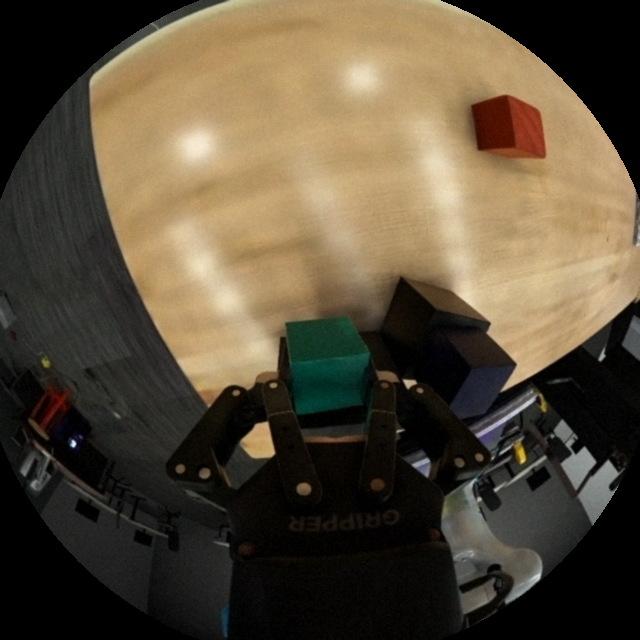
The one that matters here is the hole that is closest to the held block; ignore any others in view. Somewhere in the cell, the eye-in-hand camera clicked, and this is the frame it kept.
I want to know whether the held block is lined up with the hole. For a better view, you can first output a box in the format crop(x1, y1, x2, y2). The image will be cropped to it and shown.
crop(190, 280, 400, 490)
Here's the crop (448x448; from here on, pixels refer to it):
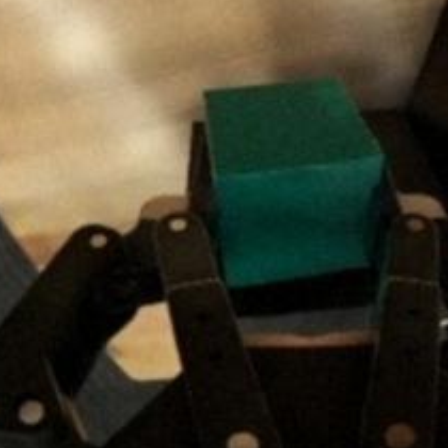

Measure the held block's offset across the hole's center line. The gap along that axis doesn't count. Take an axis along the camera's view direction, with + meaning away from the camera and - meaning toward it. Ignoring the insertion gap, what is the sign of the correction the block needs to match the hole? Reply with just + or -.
+

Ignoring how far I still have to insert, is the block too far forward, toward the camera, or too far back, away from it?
It's too far forward.

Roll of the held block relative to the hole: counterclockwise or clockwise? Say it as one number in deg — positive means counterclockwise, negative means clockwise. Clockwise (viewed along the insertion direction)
+5.6

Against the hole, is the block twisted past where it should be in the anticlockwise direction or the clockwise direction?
anticlockwise

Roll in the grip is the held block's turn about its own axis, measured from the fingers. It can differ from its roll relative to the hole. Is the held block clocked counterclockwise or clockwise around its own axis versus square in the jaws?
Counterclockwise

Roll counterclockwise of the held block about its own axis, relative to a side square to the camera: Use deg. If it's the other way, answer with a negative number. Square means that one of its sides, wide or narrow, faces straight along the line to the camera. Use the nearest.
+11.7

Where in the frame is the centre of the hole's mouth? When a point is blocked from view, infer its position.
(343, 230)

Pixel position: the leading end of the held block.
(286, 231)

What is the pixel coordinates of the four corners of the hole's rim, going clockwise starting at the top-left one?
(269, 192), (391, 181), (427, 271), (281, 288)

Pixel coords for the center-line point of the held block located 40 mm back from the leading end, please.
(286, 136)

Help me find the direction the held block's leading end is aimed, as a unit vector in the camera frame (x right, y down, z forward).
[0.01, 0.87, 0.49]

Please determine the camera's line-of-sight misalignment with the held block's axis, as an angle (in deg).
43.7°

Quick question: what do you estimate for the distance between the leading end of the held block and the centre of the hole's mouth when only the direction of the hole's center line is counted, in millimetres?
1.7 mm

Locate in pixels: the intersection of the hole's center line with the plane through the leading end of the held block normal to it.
(343, 226)
